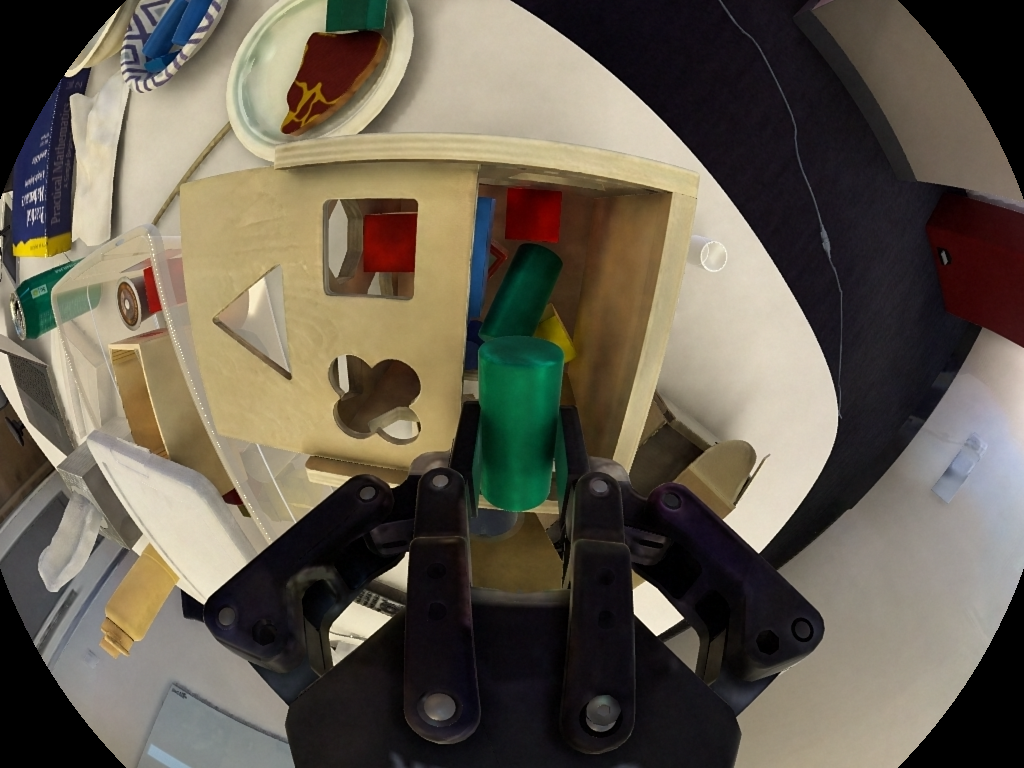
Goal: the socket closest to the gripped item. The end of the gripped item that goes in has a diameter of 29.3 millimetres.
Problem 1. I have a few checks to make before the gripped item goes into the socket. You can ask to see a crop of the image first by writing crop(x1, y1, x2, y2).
crop(350, 280, 690, 620)
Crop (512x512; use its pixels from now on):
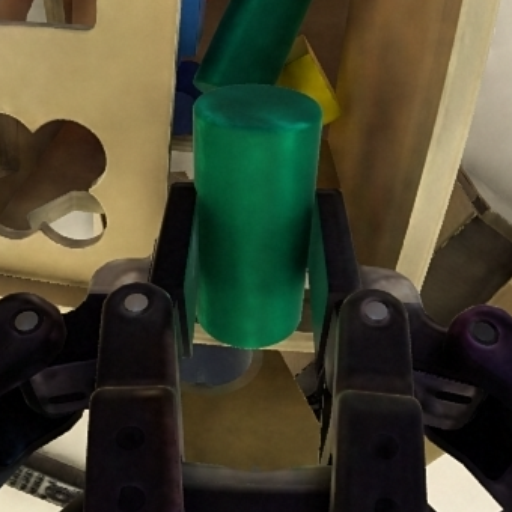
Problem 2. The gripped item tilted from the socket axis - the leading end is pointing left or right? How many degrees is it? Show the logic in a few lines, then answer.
Leading end at (248, 312)
50 mm back along its center line: (255, 145)
If it were straight, that would be at (273, 147)
The difference has a component of 17.9 px left
At about 4.44 px/mm, that's 17.9 / 4.44 = 4.0 mm
Its tail end leans asin(4.0 / 50) = 5° that way, so its leading end points right
So: 5° right
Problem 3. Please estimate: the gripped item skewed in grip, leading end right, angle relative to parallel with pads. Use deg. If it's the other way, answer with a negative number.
0
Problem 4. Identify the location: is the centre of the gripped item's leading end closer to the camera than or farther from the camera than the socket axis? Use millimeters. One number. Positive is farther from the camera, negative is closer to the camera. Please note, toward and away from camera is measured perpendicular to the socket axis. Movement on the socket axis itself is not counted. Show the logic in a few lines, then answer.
Leading end at (248, 312), socket at (205, 349)
Gap along the axis ≈ 33.0 mm
Pushed straight in, it lands at (236, 389)
Its miss has a component of 35.8 px closer to the camera
Scale that way ≈ 2.29 px/mm
Offset = 35.8 / 2.29 = 15.6 mm
So: -15.6
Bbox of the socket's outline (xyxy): [157, 317, 252, 386]
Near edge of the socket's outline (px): (199, 385)
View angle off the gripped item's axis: 48°
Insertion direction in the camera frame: [-0.11, 0.89, 0.45]
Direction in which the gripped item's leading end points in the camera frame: [-0.03, 0.90, 0.44]
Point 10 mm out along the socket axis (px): (207, 328)
